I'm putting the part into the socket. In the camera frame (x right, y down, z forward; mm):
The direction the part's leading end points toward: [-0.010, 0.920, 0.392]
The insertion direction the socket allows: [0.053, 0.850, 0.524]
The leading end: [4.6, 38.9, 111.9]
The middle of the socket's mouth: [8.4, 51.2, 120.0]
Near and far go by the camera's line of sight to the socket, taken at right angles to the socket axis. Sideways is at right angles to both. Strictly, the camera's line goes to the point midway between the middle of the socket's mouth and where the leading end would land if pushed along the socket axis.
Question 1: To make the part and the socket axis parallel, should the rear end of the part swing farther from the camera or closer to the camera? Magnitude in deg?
9° closer
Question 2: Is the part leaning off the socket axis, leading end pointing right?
no
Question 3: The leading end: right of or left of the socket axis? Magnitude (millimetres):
3 mm left
